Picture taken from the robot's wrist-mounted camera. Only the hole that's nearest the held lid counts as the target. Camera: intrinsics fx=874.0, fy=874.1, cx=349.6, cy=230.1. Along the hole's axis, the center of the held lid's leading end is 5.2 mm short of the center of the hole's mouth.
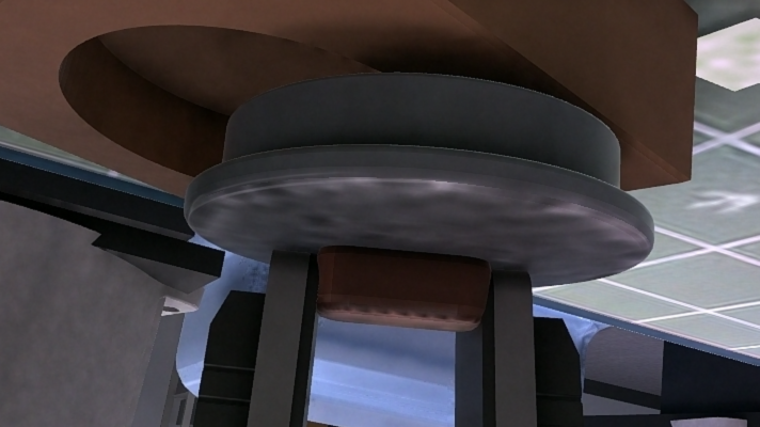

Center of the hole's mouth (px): [261, 131]
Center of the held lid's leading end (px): [419, 150]
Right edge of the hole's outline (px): [455, 165]
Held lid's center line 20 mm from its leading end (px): [409, 296]
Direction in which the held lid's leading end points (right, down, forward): [0.09, -0.97, 0.23]
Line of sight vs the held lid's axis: 71°
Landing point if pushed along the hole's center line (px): [424, 115]
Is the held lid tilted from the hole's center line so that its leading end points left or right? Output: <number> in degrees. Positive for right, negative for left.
-4
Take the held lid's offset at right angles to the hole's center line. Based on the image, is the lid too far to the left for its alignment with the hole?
No
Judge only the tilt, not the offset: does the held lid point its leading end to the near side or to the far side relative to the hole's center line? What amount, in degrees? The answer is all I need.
Near side, 3°
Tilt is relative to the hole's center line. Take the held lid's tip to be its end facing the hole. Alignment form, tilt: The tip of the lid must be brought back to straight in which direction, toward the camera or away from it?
The tip must be brought back 3° away from the camera.
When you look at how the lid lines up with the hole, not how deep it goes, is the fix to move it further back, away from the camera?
Yes
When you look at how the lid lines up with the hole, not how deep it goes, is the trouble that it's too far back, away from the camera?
No
